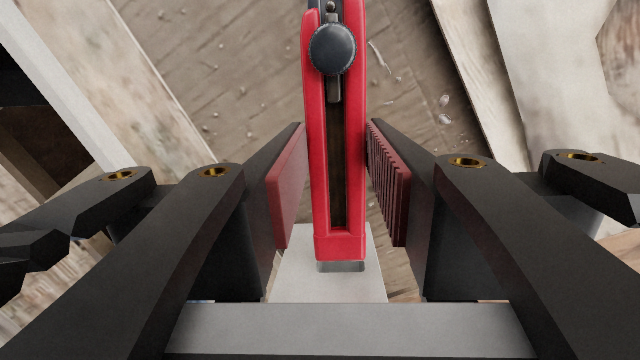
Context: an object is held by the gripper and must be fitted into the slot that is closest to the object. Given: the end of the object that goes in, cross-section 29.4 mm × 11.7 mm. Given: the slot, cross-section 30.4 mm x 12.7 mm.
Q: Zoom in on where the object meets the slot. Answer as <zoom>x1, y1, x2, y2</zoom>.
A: <zoom>210, 50, 510, 350</zoom>
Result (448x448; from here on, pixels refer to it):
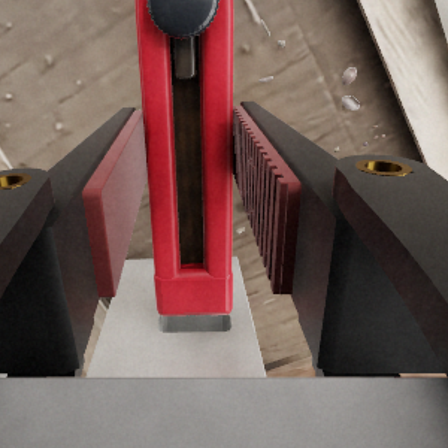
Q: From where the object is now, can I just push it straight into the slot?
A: Not yet. Shift the object 6.3 mm away from the camera. Then push it straight in.
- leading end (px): [194, 309]
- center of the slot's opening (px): [194, 321]
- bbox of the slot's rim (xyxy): [156, 311, 232, 332]
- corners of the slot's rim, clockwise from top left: [159, 313], [229, 311], [232, 331], [156, 332]
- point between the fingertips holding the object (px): [188, 141]
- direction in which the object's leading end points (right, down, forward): [0.06, 0.94, 0.34]
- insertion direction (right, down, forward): [0.07, 0.94, 0.32]
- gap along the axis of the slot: 10.8 mm
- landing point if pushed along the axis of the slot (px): [195, 332]
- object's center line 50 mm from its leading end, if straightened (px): [188, 188]
